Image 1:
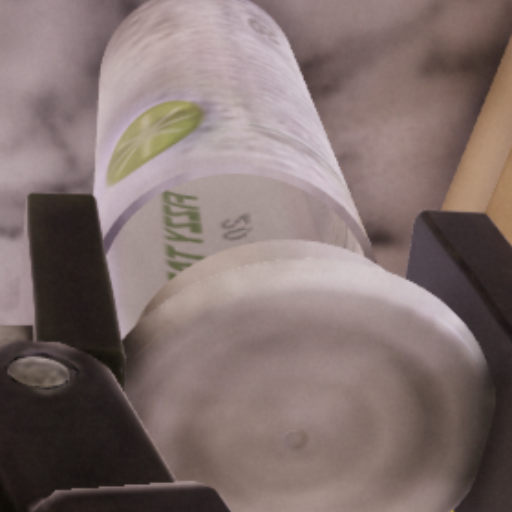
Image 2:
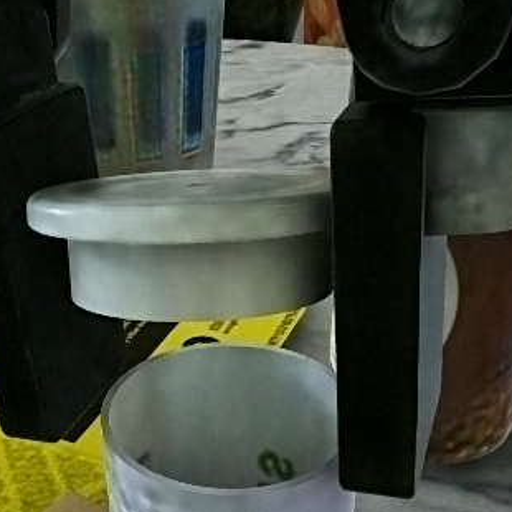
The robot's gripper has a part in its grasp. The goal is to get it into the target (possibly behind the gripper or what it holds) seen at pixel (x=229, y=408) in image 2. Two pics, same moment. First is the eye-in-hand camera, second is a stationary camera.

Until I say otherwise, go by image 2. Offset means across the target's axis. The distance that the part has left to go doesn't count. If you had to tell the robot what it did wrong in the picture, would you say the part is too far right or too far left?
I'd say it's too far left.
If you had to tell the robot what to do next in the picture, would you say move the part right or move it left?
I'd say move it right.
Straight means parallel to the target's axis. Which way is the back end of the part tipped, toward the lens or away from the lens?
Away from the lens
